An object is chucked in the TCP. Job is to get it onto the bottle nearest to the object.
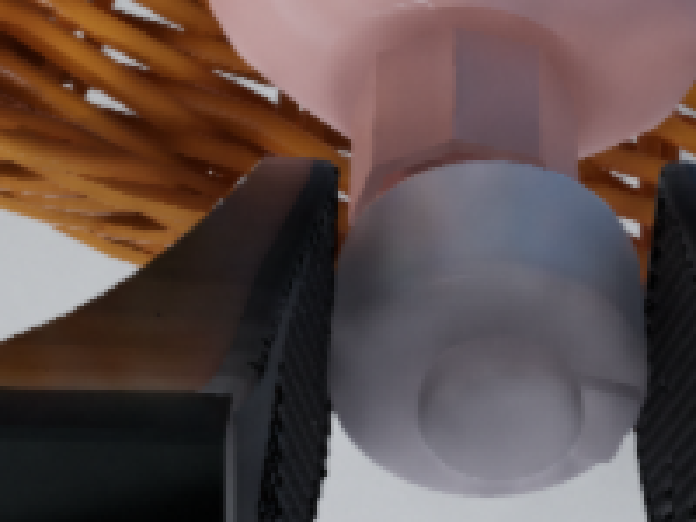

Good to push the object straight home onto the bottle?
Not yet. Tilt the object's tail end 10.1° farther from the camera, pivoting on its leading end. Shift the object 2.2 mm left and 4.3 mm farther from the camera. Then guide it straight on.
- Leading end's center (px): [489, 273]
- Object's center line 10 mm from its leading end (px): [488, 353]
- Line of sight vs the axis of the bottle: 49.0°
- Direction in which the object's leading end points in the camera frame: [-0.08, -0.63, 0.77]
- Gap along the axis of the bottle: 10.1 mm
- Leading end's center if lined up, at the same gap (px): [462, 305]
